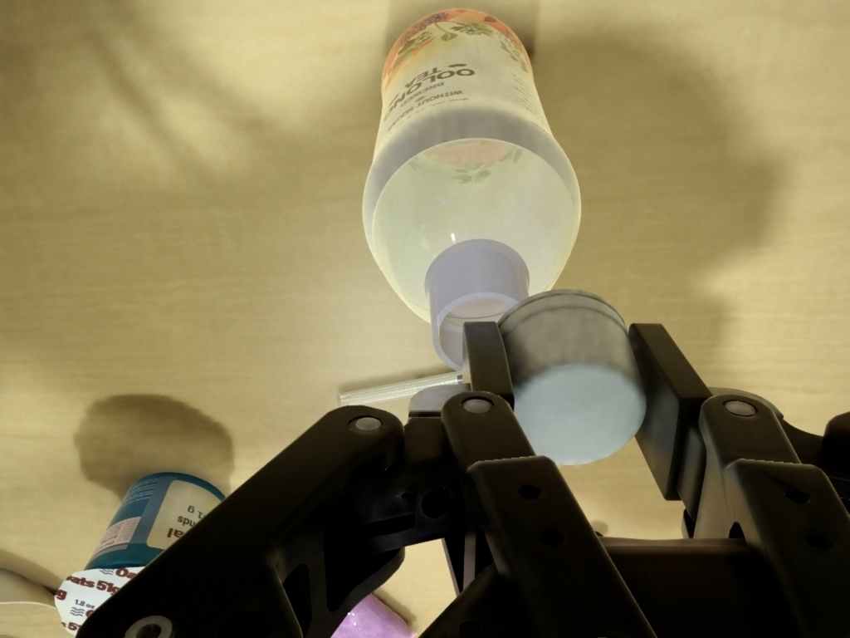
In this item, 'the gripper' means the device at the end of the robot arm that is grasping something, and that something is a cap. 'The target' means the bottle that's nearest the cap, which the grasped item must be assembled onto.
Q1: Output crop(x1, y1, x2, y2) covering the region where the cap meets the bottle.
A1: crop(360, 140, 730, 510)
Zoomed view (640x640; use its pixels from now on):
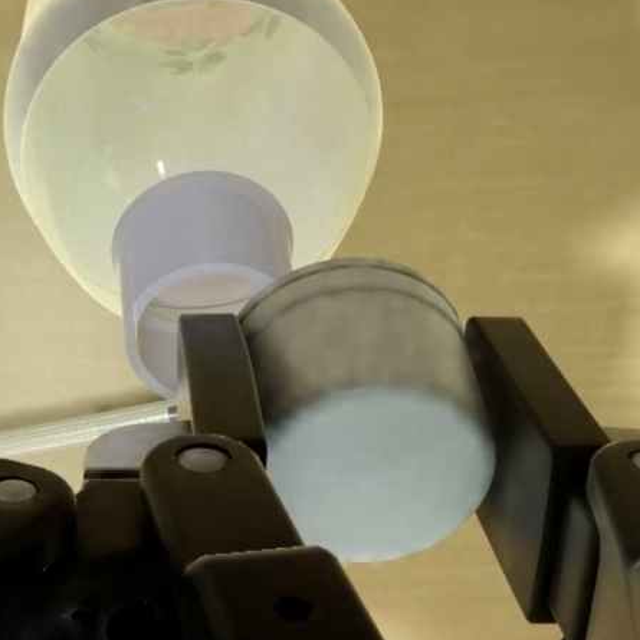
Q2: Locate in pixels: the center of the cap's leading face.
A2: (340, 353)
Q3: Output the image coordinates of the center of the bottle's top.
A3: (214, 338)
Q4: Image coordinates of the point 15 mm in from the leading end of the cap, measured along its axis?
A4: (357, 427)
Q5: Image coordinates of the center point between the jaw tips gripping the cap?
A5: (342, 382)
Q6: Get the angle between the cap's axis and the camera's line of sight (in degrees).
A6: 38
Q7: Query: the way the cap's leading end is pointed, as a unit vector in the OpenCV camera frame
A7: [0.01, -0.58, 0.82]
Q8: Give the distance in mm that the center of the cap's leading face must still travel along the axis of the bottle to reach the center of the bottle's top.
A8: 6.5 mm
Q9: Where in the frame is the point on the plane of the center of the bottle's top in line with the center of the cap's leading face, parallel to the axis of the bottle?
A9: (333, 324)
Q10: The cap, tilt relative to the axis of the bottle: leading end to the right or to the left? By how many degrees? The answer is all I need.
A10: 0 degrees
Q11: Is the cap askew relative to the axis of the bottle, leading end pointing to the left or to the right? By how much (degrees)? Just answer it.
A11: 0 degrees
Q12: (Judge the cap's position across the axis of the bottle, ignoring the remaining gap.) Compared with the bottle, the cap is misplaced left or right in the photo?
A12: Right
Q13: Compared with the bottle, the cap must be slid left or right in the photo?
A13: Left
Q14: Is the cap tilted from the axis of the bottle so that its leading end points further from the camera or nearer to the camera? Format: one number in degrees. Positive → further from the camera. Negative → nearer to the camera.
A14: -1
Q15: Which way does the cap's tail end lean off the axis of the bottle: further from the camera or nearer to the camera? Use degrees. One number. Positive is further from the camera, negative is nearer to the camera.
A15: +1
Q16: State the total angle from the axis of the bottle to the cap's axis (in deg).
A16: 1
